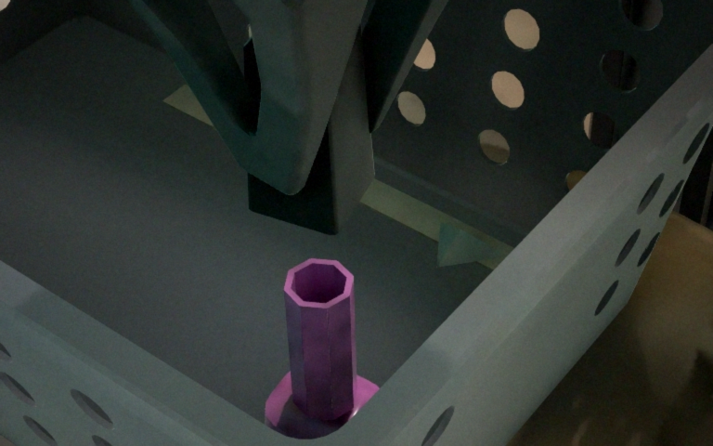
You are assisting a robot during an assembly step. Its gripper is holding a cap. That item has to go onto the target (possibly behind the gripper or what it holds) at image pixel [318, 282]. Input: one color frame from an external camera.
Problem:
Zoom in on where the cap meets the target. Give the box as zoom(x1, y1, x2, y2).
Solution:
zoom(170, 110, 470, 410)
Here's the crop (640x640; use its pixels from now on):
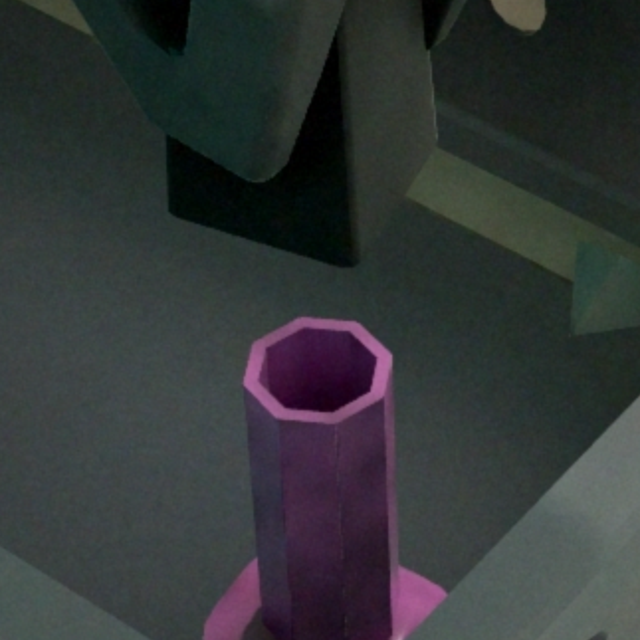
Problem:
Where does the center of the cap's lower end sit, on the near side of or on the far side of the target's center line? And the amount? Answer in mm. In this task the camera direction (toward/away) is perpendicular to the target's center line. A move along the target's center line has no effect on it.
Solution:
near side, 1.6 mm
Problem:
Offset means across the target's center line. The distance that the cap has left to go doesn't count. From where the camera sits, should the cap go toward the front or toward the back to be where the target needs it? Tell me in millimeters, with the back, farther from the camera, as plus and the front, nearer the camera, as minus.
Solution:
+1.6 mm
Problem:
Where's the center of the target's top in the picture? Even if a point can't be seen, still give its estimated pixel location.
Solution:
[317, 369]
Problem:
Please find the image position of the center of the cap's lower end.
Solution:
[303, 174]
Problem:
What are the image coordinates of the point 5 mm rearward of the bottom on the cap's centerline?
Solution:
[301, 134]
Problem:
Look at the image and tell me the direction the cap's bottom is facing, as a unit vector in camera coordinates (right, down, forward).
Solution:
[0.02, 0.71, 0.70]
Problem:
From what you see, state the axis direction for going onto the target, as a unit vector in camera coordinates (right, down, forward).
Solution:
[0.02, 0.72, 0.69]
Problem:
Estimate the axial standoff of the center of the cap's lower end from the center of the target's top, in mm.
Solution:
27.9 mm
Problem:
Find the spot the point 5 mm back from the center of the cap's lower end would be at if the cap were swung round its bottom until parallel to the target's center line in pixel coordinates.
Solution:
[301, 133]
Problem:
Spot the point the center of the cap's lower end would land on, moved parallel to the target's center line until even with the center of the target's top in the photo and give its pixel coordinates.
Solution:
[315, 381]
